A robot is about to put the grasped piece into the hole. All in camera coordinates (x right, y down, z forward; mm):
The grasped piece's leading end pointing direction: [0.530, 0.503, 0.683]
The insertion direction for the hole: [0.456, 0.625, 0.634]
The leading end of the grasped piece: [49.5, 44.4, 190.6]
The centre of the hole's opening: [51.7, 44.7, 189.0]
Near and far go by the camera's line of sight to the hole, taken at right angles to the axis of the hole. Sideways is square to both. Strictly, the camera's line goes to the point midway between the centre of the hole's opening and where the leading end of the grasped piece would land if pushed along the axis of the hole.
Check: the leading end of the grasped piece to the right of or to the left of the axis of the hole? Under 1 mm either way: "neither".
left
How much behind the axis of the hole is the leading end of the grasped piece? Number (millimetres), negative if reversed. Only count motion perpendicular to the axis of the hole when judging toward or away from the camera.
2.0
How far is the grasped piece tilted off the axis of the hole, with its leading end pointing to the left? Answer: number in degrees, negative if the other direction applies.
-7
